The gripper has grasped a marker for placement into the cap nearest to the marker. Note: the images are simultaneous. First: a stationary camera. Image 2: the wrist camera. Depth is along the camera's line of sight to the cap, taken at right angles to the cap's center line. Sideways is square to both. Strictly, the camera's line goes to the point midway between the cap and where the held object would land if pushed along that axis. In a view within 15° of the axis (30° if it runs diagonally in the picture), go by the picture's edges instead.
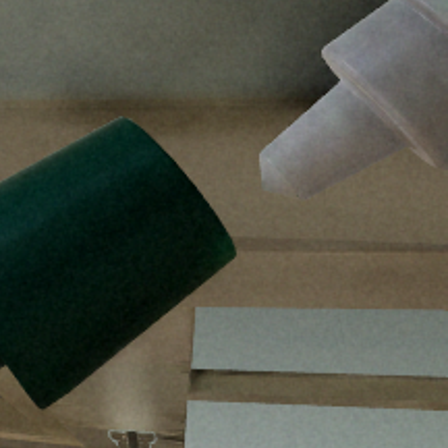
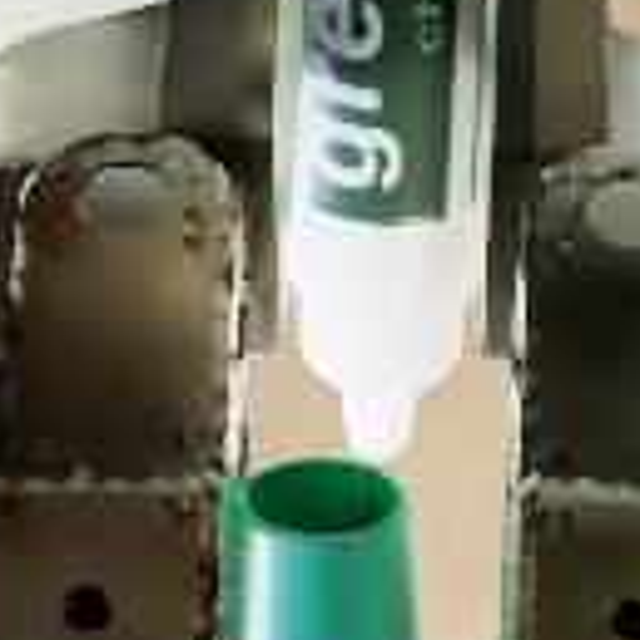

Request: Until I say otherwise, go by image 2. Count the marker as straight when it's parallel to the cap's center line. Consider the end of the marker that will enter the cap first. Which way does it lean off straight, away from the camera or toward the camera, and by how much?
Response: Away from the camera, 13°
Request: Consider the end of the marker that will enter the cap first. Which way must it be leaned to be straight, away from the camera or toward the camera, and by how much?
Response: Toward the camera, 13°
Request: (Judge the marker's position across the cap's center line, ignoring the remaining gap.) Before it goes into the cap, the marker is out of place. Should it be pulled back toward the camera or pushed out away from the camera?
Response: Pushed out
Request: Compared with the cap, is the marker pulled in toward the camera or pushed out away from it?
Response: Pulled in
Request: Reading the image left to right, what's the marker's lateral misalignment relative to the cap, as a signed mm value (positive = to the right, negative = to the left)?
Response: +5 mm
